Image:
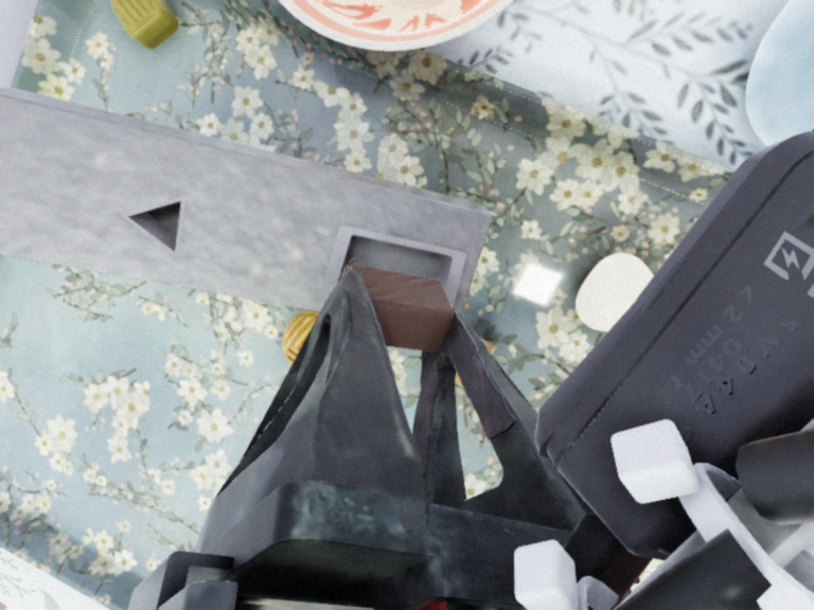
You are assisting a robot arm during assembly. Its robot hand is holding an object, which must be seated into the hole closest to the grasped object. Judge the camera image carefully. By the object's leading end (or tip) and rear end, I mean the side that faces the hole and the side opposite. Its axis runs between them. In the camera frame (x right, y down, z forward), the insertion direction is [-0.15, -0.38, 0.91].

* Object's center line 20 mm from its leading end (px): (397, 324)
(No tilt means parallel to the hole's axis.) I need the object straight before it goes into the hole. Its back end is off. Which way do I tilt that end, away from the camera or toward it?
Toward the camera.
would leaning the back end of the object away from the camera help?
no
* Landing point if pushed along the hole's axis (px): (383, 277)
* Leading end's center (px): (387, 288)
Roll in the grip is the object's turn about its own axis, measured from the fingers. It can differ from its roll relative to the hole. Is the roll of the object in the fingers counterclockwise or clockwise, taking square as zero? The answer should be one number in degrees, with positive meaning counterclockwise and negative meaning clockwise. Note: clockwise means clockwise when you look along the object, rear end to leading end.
14.1
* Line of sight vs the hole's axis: 20.4 degrees
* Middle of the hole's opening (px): (396, 271)
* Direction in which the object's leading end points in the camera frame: [-0.17, -0.57, 0.80]
